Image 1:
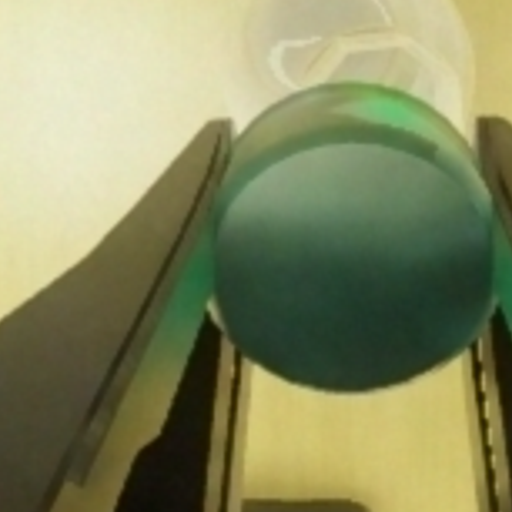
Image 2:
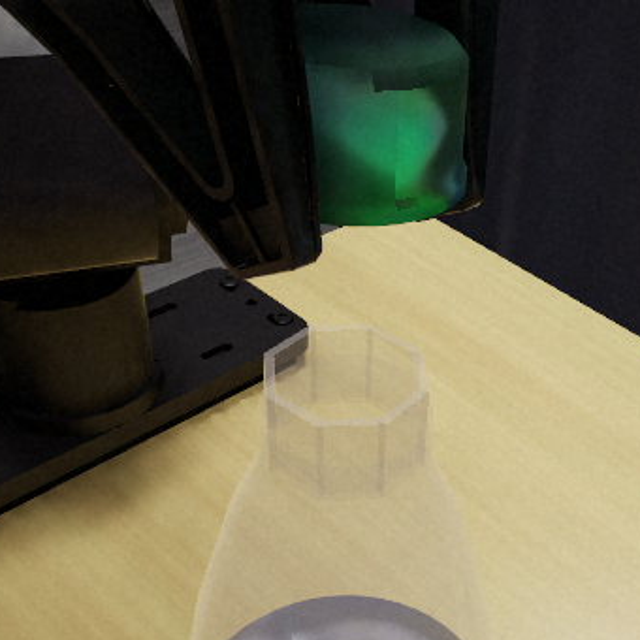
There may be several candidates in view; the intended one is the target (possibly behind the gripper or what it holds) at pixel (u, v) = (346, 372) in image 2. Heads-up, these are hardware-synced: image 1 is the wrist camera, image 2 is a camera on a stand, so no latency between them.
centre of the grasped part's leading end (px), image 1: (350, 212)
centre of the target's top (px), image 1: (383, 117)
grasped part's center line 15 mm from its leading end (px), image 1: (352, 261)
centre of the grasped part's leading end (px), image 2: (349, 174)
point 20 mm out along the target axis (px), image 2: (347, 256)
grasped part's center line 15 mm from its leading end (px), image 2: (349, 63)
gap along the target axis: 26.5 mm
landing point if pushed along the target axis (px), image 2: (347, 330)
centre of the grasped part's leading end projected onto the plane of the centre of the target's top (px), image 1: (336, 166)
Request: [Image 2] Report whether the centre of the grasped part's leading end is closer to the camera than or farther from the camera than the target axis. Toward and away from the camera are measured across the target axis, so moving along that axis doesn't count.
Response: farther
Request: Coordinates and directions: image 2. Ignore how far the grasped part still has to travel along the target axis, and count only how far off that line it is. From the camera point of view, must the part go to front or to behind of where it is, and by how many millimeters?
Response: To front, 10.1 mm
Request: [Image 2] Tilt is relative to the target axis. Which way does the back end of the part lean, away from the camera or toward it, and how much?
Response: Away from the camera, 6 degrees.
